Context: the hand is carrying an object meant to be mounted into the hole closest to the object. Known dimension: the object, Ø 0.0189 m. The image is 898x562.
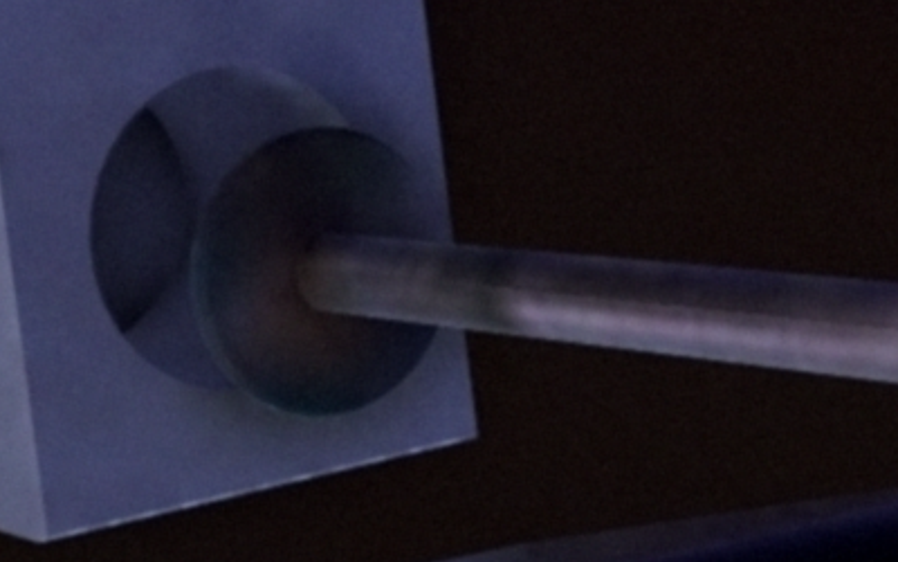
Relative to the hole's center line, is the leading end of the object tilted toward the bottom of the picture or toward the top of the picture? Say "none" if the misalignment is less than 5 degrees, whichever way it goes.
none
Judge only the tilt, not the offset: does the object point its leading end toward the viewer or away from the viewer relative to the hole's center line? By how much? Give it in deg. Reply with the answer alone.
1 degree toward
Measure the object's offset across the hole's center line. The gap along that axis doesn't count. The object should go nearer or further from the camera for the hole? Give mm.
Nearer, 5.2 mm.
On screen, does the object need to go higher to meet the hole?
Yes
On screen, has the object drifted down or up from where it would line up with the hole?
Down
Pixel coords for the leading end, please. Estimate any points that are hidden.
[314, 270]
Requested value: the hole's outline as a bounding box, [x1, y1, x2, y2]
[89, 65, 379, 391]
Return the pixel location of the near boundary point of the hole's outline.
[90, 212]
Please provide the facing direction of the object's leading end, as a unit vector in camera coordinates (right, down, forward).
[-0.55, -0.01, 0.84]
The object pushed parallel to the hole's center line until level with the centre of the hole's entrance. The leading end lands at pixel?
[303, 269]
